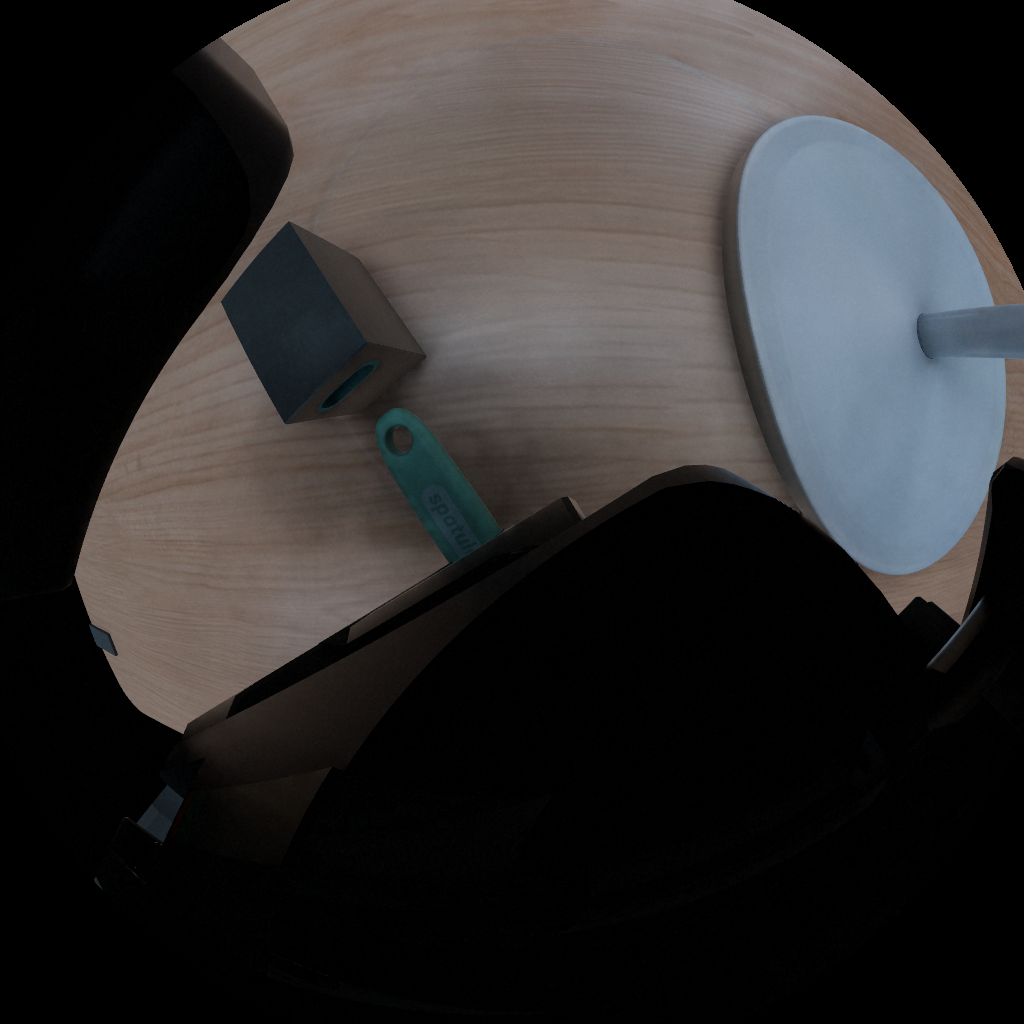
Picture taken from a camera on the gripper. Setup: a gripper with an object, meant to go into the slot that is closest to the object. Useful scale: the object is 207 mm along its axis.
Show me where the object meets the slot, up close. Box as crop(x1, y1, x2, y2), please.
crop(270, 260, 520, 510)
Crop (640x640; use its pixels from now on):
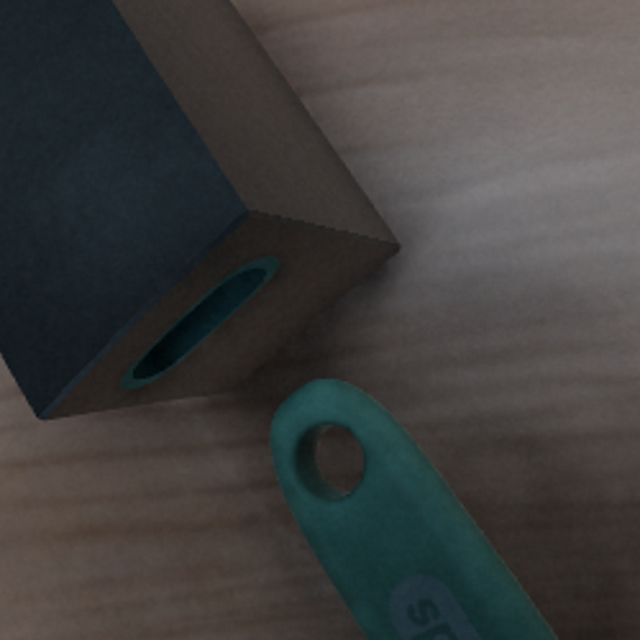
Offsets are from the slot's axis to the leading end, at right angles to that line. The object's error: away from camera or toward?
Away from the camera.
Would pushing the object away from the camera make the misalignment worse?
Yes
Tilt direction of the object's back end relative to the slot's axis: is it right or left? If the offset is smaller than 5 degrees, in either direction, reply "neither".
neither
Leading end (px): [295, 392]
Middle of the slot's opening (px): [197, 324]
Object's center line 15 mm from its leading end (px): [375, 513]
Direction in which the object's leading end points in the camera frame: [-0.54, -0.82, -0.18]
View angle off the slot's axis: 71 degrees
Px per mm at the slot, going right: 10.2
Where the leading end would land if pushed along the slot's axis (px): [242, 310]
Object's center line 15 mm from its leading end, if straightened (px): [376, 512]
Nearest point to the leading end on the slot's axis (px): [252, 410]
